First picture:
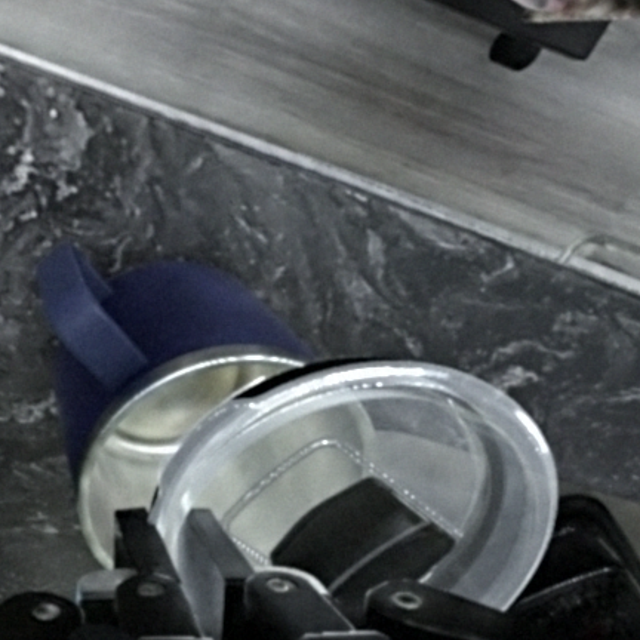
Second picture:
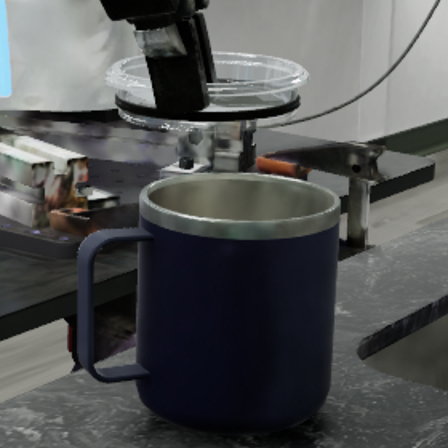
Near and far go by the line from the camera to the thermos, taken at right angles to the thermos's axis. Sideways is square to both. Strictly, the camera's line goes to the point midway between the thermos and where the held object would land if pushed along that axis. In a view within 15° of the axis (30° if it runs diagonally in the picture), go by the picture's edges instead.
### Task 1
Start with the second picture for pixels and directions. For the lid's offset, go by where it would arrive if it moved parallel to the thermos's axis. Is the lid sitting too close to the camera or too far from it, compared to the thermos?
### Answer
Too far
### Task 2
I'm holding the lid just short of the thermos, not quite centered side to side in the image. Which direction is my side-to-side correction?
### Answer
Rightward.
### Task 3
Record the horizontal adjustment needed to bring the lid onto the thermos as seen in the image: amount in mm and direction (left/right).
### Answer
16.1 mm right
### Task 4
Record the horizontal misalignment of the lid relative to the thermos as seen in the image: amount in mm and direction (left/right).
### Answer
16.1 mm left
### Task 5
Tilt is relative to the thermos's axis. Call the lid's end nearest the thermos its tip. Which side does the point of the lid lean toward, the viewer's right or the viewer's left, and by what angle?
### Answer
The viewer's right, 1.9°
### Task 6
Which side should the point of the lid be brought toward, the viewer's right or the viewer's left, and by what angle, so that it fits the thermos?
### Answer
The viewer's left, 1.9°
